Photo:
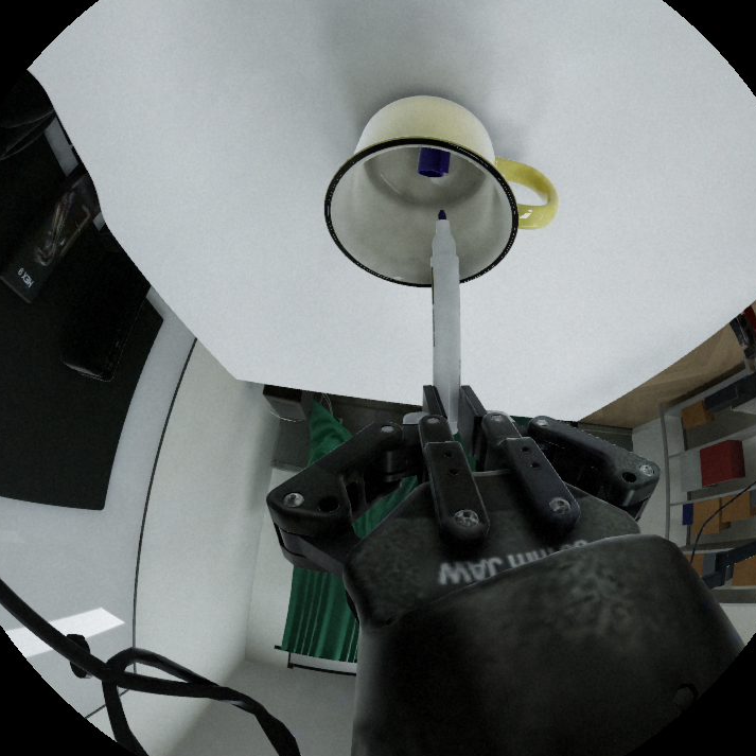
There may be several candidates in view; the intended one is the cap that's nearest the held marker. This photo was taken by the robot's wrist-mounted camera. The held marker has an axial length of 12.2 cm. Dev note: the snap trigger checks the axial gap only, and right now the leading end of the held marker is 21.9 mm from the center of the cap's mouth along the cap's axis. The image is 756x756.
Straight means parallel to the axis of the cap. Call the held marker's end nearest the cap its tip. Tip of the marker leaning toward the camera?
No

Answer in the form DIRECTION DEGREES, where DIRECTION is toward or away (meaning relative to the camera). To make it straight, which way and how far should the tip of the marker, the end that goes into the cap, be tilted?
toward 14

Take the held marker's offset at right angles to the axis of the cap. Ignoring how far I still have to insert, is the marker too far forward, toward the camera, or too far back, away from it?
It's too far forward.

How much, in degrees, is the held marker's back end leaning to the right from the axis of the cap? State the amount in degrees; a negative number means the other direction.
10

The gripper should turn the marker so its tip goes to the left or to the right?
So the tip goes to the right.

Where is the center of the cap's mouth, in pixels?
(430, 173)

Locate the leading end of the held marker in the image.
(441, 209)

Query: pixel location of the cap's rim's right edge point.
(441, 175)

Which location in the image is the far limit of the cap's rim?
(430, 177)

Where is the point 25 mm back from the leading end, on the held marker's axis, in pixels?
(444, 251)

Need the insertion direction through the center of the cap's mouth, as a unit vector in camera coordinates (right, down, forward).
[0.13, -0.94, -0.31]

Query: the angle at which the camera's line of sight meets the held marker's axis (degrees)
66 degrees

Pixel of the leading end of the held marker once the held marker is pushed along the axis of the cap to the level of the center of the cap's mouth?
(446, 173)
